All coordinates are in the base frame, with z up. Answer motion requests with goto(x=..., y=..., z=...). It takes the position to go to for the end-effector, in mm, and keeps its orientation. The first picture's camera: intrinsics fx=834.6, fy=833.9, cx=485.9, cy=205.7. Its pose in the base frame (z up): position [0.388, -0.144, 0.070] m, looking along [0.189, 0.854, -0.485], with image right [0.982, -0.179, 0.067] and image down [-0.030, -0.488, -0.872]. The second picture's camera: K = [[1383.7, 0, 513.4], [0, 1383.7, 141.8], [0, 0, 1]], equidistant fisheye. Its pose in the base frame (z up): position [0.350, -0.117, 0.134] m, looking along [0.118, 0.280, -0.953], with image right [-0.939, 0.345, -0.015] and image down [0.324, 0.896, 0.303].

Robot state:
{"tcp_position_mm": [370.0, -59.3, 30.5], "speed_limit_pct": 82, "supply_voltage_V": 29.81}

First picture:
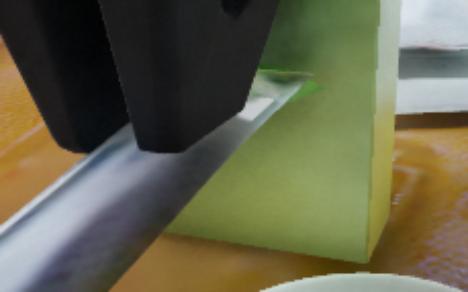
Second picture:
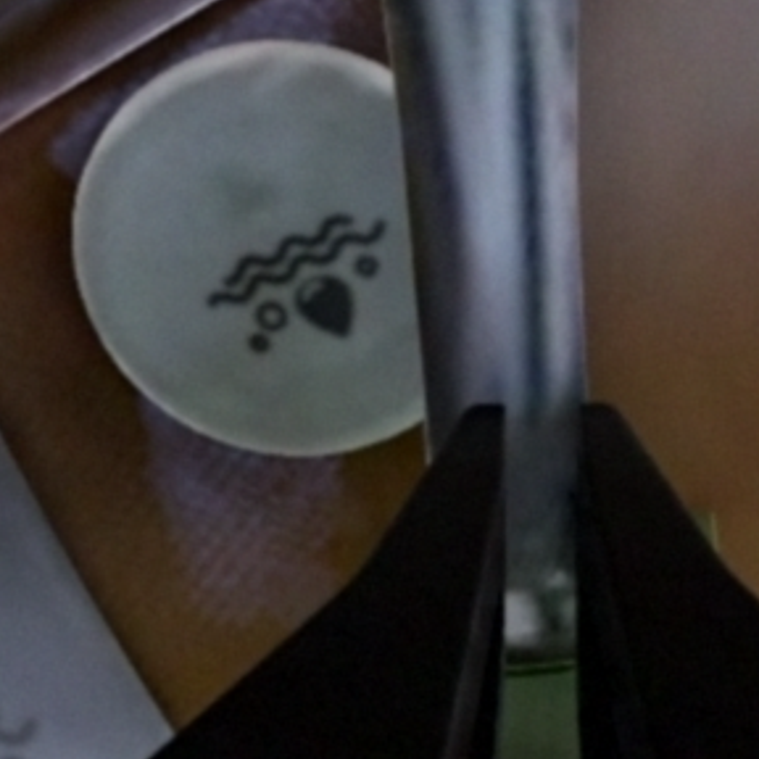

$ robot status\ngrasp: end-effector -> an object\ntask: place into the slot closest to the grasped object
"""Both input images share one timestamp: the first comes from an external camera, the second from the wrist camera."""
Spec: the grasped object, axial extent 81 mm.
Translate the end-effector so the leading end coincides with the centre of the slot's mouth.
goto(x=370.5, y=-59.3, z=28.4)
